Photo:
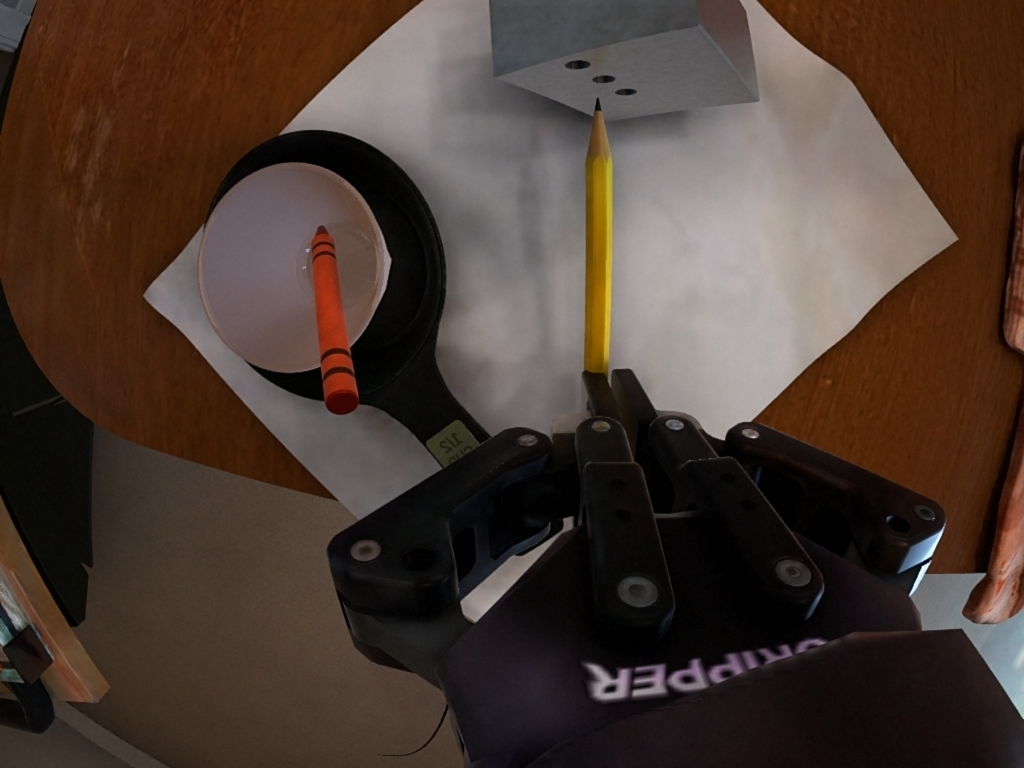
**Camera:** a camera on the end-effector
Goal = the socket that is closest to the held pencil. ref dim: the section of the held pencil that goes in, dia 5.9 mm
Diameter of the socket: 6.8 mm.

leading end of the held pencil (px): [597, 97]
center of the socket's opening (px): [603, 79]
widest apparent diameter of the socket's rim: 24 px
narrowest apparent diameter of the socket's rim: 8 px
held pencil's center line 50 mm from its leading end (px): [598, 263]
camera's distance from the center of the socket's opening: 15.8 cm
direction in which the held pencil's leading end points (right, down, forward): [-0.02, -0.94, -0.35]
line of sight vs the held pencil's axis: 79 degrees
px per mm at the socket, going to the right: 3.5
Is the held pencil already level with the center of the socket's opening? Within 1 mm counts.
no
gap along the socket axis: 4.6 mm
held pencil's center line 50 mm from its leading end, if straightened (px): [608, 264]
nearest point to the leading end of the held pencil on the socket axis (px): [605, 93]
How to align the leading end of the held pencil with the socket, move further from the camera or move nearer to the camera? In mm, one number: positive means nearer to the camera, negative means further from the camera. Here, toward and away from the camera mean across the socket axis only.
2.8
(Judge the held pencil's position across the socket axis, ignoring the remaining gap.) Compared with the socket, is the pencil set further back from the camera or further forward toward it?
Further back
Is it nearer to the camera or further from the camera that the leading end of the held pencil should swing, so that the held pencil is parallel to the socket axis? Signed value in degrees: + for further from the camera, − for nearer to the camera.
7
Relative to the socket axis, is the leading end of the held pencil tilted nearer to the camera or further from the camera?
nearer
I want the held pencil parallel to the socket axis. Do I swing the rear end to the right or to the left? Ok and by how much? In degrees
right, 4 degrees
